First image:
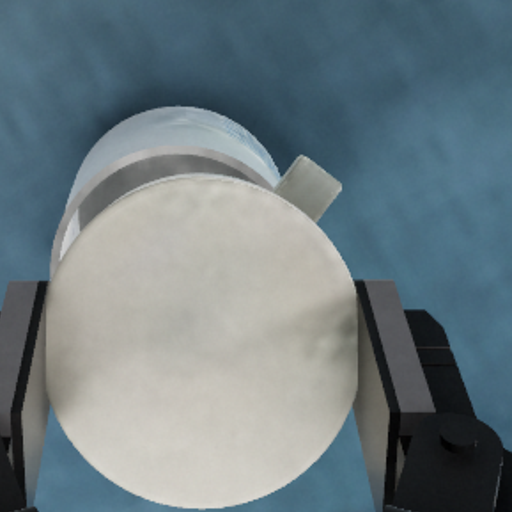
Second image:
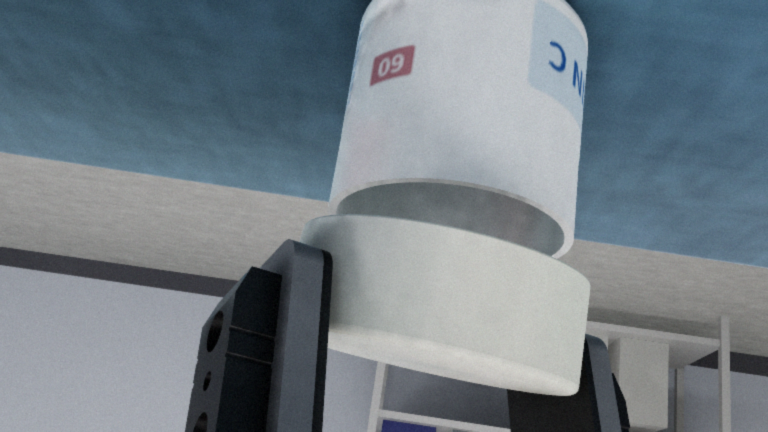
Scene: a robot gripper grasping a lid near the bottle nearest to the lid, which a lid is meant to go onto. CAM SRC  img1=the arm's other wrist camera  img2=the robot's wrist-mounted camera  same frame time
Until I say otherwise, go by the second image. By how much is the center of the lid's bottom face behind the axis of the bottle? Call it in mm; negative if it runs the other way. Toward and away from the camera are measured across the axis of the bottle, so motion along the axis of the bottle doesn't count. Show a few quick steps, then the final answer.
The second image: leading end at (444, 260), bottle at (448, 230)
The first image: leading end at (199, 319), bottle at (177, 271)
Let g be the gap along the axis, d the offset away from the second image's camera, and s the offset to the right in the second image
s ≈ -0.1 mm
In the second image it looks 5.5 mm out along the axis: 0.94 g + 0.35 d = 5.5
In the first image it looks 8.5 mm out along the axis: 0.29 g - 0.81 d + 0.51 s = 8.5
Solving: g = 8.6 mm, d = -7.5 mm
Answer: -7.5
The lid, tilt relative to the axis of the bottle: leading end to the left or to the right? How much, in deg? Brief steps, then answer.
Leading end at (444, 260)
10 mm back along its center line: (433, 313)
If it were straight, that would be at (437, 312)
The difference has a component of 4.3 px to the left
At about 5.55 px/mm, that's 4.3 / 5.55 = 0.8 mm
Its tail end leans asin(0.8 / 10) = 5° that way, so its leading end points to the right
Answer: right, 5 deg
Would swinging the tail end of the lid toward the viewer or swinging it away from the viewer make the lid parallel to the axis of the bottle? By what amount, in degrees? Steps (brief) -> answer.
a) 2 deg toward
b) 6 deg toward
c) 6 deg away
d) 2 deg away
Leading end at (444, 260)
10 mm back along its center line: (433, 313)
If it were straight, that would be at (437, 312)
The difference has a component of 1.6 px away from the viewer
At about 1.4 px/mm, that's 1.6 / 1.4 = 1.1 mm
Its tail end leans asin(1.1 / 10) = 6° that way, so its leading end points toward the viewer
Answer: b
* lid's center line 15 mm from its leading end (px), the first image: (201, 337)
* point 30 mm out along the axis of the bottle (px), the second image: (429, 382)
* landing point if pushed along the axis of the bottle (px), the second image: (449, 216)
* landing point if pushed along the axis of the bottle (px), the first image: (199, 304)
